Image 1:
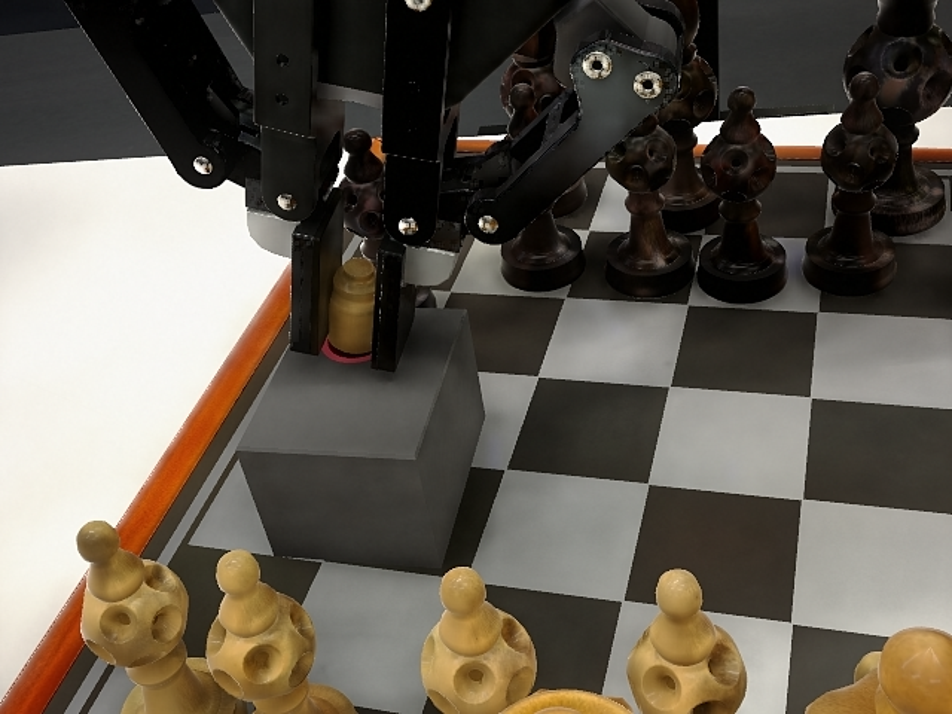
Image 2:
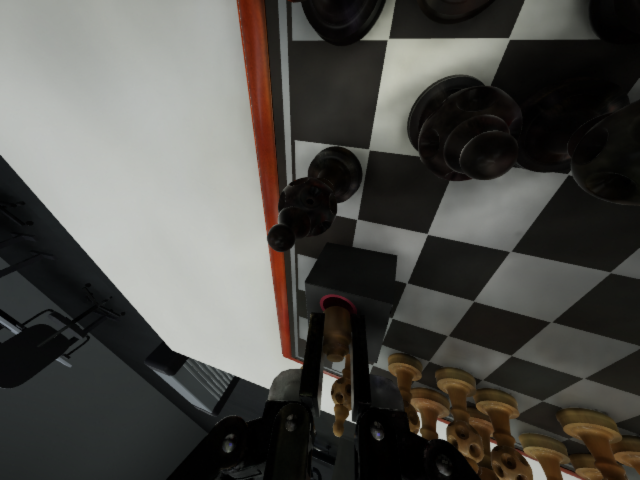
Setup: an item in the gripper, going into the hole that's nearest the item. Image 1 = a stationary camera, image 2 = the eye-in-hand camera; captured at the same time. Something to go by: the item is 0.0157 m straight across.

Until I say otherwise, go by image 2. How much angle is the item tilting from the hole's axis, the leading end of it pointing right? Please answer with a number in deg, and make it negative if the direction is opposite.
-14
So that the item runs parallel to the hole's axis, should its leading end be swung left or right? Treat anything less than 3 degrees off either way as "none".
Right
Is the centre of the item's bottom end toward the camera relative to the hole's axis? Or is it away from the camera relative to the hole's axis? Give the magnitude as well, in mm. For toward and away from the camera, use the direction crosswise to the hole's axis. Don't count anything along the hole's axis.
Away, 2 mm
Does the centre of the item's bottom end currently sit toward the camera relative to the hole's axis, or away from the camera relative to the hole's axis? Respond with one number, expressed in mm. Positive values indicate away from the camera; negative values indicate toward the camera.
2
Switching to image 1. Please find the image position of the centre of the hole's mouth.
(359, 337)
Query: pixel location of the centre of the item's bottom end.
(355, 336)
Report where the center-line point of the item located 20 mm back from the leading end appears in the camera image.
(358, 277)
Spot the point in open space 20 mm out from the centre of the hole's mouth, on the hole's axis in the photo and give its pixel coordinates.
(344, 275)
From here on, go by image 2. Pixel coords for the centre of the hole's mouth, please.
(337, 308)
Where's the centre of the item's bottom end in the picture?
(336, 313)
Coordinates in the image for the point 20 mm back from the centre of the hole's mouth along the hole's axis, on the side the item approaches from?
(326, 342)
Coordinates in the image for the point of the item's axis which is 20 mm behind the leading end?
(335, 351)
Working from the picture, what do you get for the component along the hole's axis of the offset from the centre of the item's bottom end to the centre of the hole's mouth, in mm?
2 mm
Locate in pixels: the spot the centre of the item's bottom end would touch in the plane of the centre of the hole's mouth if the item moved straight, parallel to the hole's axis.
(337, 310)
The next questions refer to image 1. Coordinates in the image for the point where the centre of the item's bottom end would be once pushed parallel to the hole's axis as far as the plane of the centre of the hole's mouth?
(356, 342)
